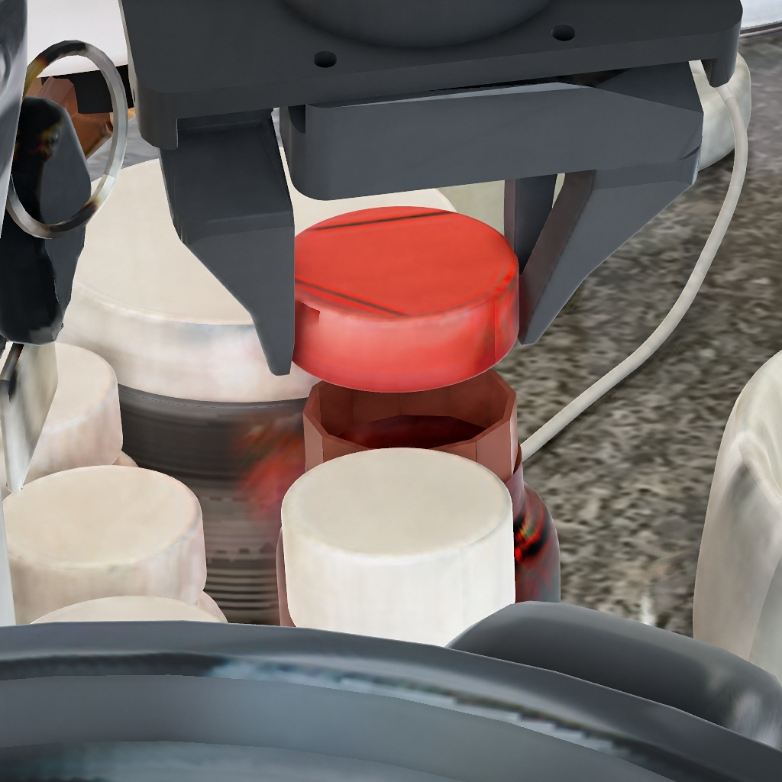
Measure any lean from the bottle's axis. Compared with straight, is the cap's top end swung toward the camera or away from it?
The top end is swung toward the camera.

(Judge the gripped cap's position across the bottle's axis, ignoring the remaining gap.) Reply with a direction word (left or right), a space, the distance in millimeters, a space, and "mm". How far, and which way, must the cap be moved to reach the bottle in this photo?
right 1.5 mm

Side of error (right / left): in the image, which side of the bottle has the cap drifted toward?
Left

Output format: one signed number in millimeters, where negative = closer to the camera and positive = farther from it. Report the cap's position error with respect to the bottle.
11.4

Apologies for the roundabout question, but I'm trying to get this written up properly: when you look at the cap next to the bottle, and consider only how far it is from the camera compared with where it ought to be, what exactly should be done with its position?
Move it closer to the camera
